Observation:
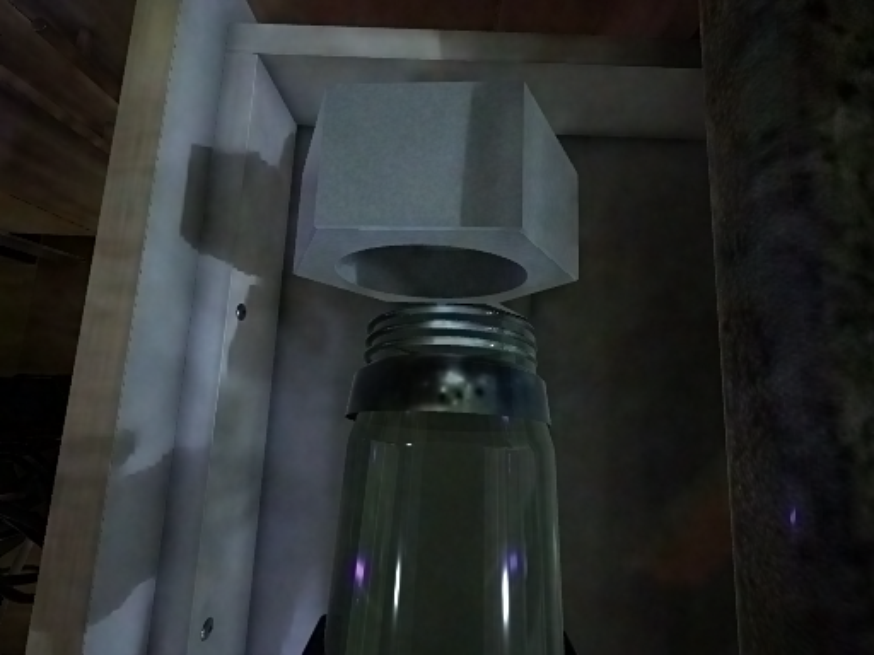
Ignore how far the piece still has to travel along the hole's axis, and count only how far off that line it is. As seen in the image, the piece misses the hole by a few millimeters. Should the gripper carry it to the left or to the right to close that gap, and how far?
To the left, 8 mm

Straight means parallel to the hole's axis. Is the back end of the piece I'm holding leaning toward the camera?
Yes.

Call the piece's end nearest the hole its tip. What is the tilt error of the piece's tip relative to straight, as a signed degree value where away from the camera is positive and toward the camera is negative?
+11°

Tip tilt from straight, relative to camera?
11° away from the camera.
